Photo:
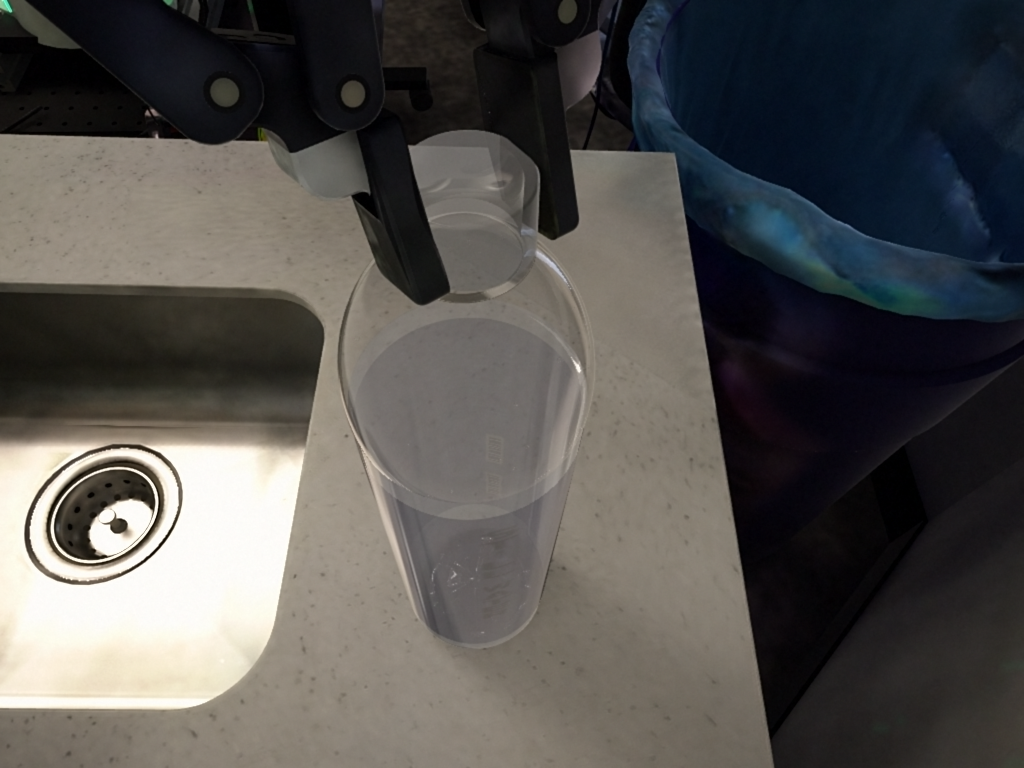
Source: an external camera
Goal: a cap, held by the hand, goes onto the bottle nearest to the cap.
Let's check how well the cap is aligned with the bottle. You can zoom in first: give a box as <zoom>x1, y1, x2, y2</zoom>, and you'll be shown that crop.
<zoom>320, 110, 620, 410</zoom>
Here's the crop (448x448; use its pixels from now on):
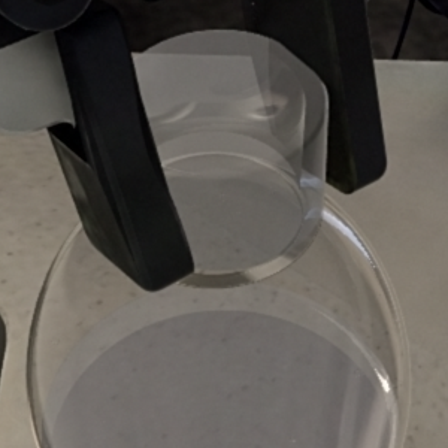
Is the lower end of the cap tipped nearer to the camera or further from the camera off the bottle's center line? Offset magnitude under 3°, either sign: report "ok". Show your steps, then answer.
If it were straight, the cap would be seen about 43° from end-on
It's seen about 44° from end-on
Its tail end leans 44 - 43 = 1° further from the camera, so its lower end points nearer to the camera
So: ok
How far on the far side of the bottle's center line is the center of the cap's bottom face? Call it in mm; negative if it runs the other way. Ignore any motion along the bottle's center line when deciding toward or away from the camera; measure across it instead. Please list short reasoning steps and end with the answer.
Lower end at [224, 193], bottle at [213, 192]
Gap along the axis ≈ 0.9 mm
Pushed straight on, it lands at [224, 197]
Its miss has a component of 5.5 px nearer to the camera
Scale that way ≈ 5.02 px/mm
Offset = 5.5 / 5.02 = 1.1 mm
So: -1.1
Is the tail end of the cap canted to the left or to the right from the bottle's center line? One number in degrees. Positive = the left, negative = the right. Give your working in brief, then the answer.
Lower end at [224, 193]
10 mm back along its center line: [220, 142]
If it were straight, that would be at [222, 142]
The difference has a component of 2.2 px to the left
At about 7.2 px/mm, that's 2.2 / 7.2 = 0.3 mm
Its tail end leans asin(0.3 / 10) = 2° that way, so its lower end points to the right
So: 2
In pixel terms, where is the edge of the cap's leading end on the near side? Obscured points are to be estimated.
[226, 270]
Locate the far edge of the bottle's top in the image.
[211, 113]
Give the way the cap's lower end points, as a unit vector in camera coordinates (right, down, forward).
[0.00, 0.54, 0.84]
